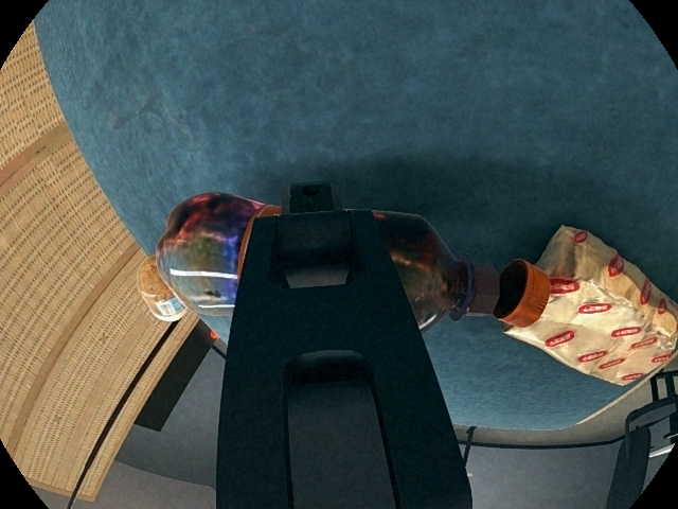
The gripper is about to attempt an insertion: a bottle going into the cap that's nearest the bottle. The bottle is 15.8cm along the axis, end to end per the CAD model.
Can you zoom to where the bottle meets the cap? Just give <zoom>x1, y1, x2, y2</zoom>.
<zoom>370, 180, 560, 370</zoom>
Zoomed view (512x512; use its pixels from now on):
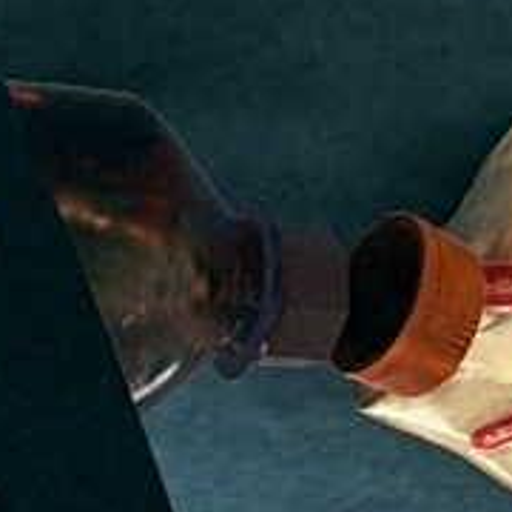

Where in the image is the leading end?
(316, 298)

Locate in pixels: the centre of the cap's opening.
(372, 291)

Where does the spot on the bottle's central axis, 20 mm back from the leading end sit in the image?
(216, 287)

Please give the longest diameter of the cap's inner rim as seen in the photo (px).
151 px

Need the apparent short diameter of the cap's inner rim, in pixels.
72 px

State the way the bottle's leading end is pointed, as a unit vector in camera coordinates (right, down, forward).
[0.99, 0.13, -0.09]

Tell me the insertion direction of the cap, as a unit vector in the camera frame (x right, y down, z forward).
[0.92, 0.38, -0.11]

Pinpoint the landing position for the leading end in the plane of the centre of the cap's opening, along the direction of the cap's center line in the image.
(352, 314)

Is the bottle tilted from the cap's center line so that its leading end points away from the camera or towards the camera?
Away

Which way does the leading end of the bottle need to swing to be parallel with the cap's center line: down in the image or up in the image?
Down

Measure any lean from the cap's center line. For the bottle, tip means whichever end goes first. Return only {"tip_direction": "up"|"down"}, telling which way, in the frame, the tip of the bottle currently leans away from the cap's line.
{"tip_direction": "up"}

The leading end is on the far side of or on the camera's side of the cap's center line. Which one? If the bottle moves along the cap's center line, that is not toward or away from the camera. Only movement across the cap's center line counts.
Far side
